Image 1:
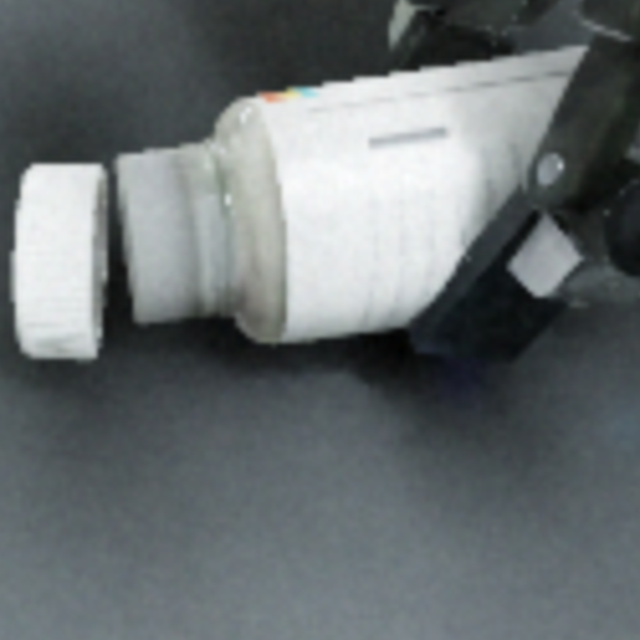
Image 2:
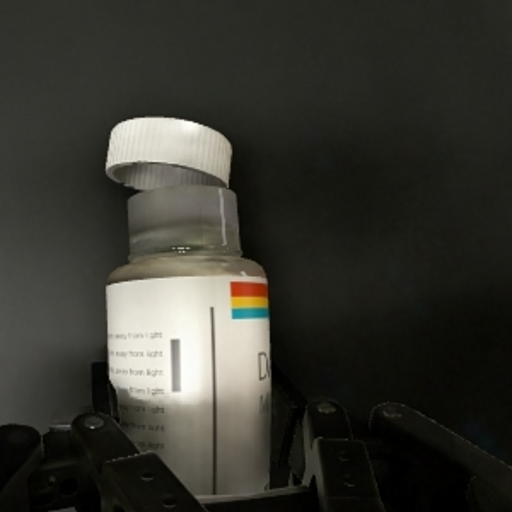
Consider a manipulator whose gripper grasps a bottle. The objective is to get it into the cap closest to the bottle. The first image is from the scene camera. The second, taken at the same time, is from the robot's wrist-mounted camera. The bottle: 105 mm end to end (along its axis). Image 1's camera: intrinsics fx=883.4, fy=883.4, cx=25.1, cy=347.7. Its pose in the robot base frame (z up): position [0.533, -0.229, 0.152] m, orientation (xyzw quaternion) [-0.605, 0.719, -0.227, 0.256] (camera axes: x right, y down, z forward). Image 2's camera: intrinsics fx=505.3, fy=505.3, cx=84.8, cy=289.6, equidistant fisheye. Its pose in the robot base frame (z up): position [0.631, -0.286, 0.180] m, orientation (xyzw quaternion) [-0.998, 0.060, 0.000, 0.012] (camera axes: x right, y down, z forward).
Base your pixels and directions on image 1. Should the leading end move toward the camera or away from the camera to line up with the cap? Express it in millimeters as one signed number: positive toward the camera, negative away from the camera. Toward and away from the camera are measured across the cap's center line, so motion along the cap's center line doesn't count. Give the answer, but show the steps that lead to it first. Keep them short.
Image 1: leading end at x=127, y=241, cap at x=98, y=263
Image 2: leading end at x=181, y=200, cap at x=166, y=181
Let g be the gap along the axis, d the offset away from image 1's camera, and s the offset downward in image 1
s ≈ -4.6 mm
In image 1 it looks 5.8 mm out along the axis: 1.0 g + 0.08 d = 5.8
In image 2 it looks 5.6 mm across the axis (right is positive): 0.62 d - 0.78 s = 5.6
Solving: g = 5.5 mm, d = 3.2 mm
=> 3.2
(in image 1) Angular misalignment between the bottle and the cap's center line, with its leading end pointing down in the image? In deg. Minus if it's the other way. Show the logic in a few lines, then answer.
Leading end at x=127, y=241
50 mm back along its center line: x=372, y=206
If it were straight, that would be at x=379, y=247
The difference has a component of 41.1 px up in the image
At about 5.02 px/mm, that's 41.1 / 5.02 = 8.2 mm
Its back end leans asin(8.2 / 50) = 9° that way, so its leading end points down in the image
=> 9
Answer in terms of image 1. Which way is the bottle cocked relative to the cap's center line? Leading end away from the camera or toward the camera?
toward
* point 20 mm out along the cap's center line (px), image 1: x=197, y=265
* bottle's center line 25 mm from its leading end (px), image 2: x=186, y=278
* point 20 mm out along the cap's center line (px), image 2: x=158, y=241
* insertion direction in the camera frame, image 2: [0.15, -0.99, 0.03]
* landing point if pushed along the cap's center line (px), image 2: x=183, y=183
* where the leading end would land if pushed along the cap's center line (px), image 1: x=100, y=240
